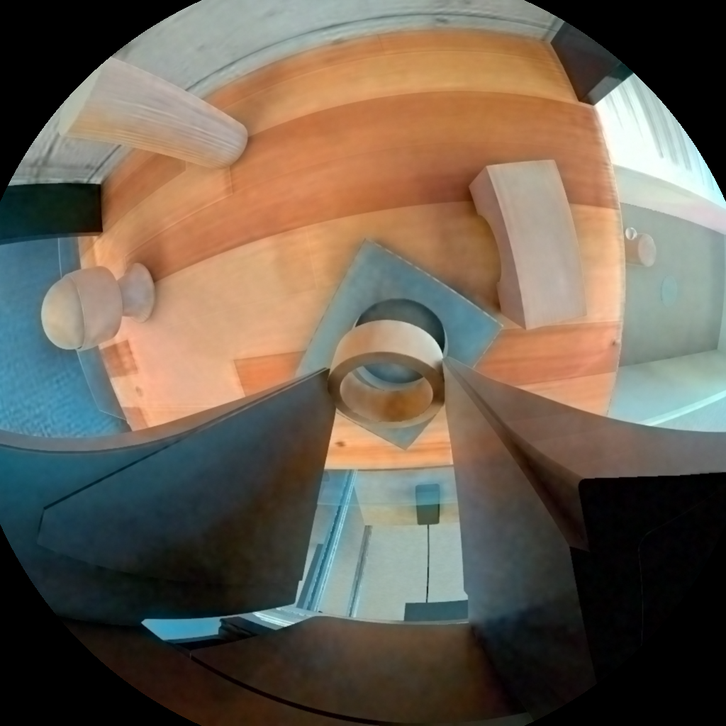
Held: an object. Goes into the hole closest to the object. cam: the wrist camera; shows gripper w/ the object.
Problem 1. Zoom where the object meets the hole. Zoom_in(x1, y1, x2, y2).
zoom_in(300, 270, 470, 440)
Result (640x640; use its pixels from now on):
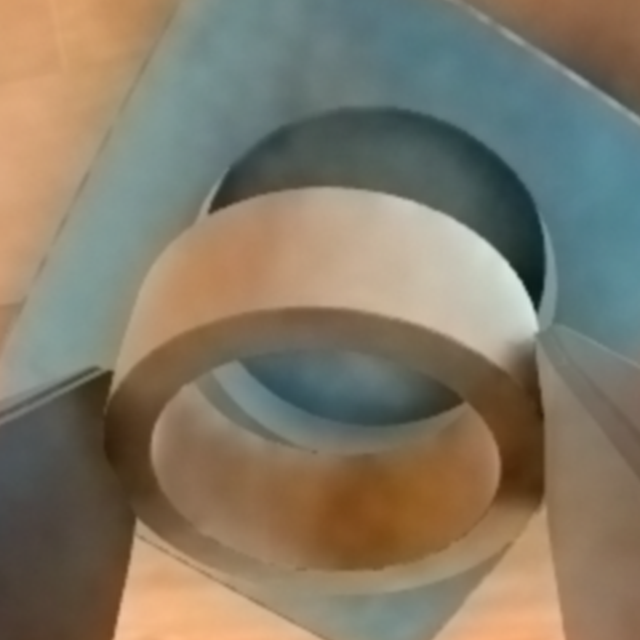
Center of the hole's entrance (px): (369, 292)
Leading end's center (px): (334, 353)
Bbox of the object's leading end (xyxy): [134, 186, 538, 480]
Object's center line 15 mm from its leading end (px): (324, 474)
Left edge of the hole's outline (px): (186, 264)
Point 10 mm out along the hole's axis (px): (365, 324)
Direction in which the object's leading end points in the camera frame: [0.13, -0.70, 0.70]
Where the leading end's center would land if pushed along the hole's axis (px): (343, 309)
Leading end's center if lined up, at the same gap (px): (364, 335)
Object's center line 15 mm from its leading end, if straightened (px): (321, 419)

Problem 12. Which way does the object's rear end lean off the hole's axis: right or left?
Right

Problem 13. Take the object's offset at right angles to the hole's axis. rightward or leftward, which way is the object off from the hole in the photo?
leftward

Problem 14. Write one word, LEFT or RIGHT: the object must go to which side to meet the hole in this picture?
RIGHT

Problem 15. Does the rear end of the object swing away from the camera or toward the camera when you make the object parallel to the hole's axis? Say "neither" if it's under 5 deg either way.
Toward

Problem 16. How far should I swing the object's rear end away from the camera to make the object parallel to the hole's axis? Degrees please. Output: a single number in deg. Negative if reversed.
-22.9

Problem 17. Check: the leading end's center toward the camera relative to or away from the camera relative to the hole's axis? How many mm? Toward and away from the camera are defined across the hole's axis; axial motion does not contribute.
Away, 2.3 mm
